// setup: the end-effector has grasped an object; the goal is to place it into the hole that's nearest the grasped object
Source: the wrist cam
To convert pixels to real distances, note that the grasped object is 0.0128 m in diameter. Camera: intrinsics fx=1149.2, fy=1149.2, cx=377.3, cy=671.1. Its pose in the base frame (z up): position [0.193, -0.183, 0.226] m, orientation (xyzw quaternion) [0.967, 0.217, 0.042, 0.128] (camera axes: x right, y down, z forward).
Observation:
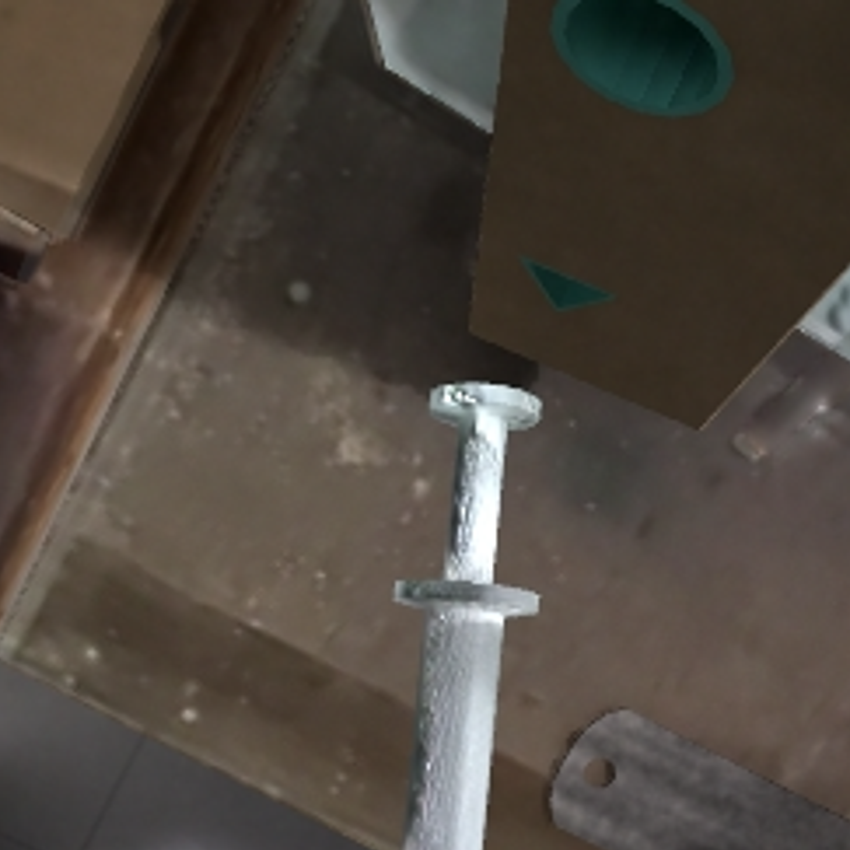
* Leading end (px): (484, 399)
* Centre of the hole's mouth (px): (640, 53)
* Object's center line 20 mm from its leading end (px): (463, 620)
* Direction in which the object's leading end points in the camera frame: [0.10, -0.99, 0.03]
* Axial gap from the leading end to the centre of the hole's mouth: 35 mm
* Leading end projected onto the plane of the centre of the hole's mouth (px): (639, 53)
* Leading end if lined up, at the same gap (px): (485, 399)
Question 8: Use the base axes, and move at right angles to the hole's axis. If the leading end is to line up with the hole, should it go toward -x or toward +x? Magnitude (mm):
0 mm
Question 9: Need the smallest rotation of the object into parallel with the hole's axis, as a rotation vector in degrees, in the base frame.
[2, -5, -18]
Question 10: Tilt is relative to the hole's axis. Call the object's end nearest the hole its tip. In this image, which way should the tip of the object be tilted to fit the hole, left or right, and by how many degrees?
Right, 18 degrees
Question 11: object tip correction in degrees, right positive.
18
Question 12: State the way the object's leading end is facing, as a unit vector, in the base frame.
[-0.31, 0.90, -0.29]
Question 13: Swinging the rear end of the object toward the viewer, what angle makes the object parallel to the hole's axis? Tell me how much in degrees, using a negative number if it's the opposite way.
0
